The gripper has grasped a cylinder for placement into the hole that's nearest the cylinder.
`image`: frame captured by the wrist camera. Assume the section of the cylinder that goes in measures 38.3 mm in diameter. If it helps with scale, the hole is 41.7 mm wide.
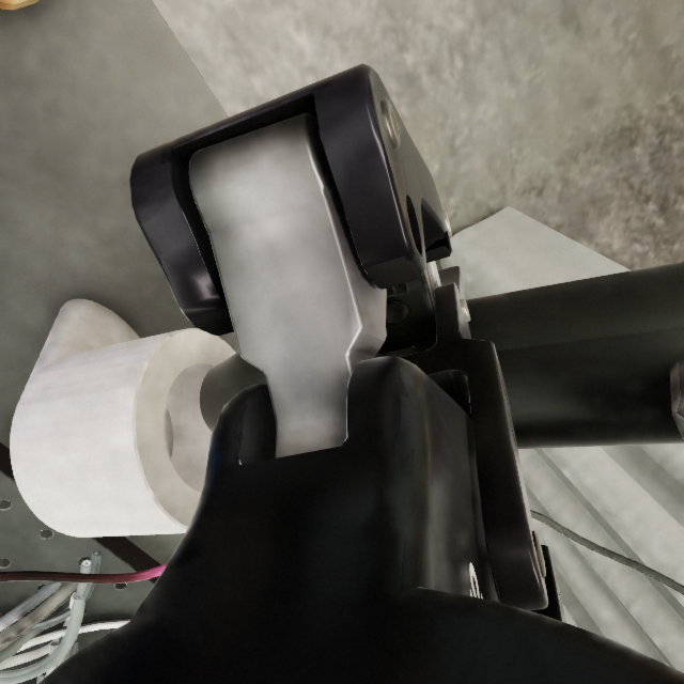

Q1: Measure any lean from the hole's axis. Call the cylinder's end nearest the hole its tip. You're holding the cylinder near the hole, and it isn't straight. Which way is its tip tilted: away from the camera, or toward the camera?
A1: away
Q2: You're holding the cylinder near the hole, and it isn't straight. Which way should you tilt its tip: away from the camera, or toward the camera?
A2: toward
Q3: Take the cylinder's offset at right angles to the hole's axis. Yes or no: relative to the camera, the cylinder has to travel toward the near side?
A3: Yes
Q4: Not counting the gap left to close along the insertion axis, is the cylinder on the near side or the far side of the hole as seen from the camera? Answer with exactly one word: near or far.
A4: far
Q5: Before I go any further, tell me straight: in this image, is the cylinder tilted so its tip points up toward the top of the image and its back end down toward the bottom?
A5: Yes
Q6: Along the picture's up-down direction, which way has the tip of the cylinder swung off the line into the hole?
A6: Upward
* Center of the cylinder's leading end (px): [223, 401]
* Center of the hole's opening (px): [208, 426]
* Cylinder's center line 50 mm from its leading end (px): [353, 387]
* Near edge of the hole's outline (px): [163, 434]
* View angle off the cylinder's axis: 48°
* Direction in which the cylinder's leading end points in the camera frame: [-0.86, 0.13, 0.50]
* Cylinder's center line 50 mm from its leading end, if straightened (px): [359, 380]
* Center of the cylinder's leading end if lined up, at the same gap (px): [212, 426]
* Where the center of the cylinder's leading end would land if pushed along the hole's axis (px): [219, 401]
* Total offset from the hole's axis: 10.6 mm
